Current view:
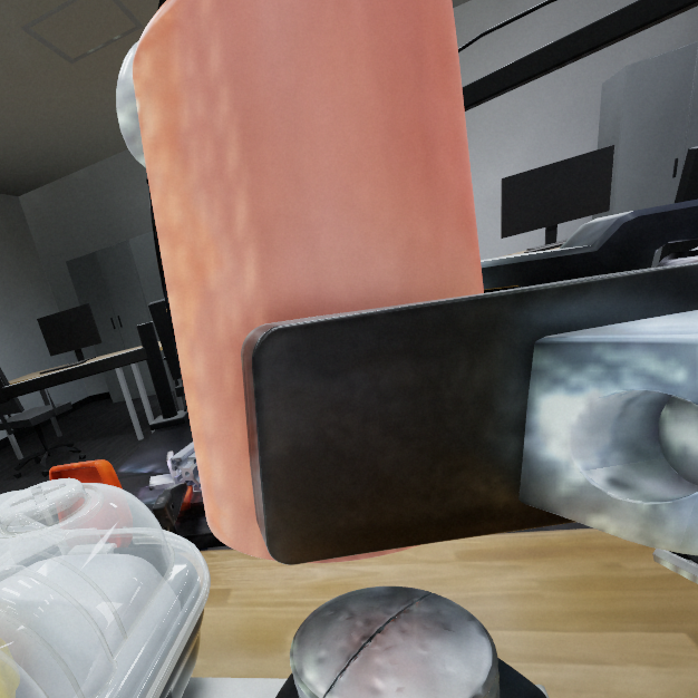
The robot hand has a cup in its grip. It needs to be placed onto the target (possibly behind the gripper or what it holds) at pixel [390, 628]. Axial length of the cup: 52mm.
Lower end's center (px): (341, 487)
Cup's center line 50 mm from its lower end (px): (278, 46)
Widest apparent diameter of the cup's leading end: 297 px
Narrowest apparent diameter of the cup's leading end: 128 px
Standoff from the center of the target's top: 23.9 mm
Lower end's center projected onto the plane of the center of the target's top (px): (360, 616)

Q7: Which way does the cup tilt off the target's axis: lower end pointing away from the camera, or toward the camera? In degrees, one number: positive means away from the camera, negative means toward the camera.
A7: 1

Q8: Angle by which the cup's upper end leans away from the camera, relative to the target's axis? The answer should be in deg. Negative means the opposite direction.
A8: -1

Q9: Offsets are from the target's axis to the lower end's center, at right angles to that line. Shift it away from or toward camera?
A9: Toward

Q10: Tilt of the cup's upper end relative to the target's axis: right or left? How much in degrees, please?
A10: 0 degrees
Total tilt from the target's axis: 1 degree
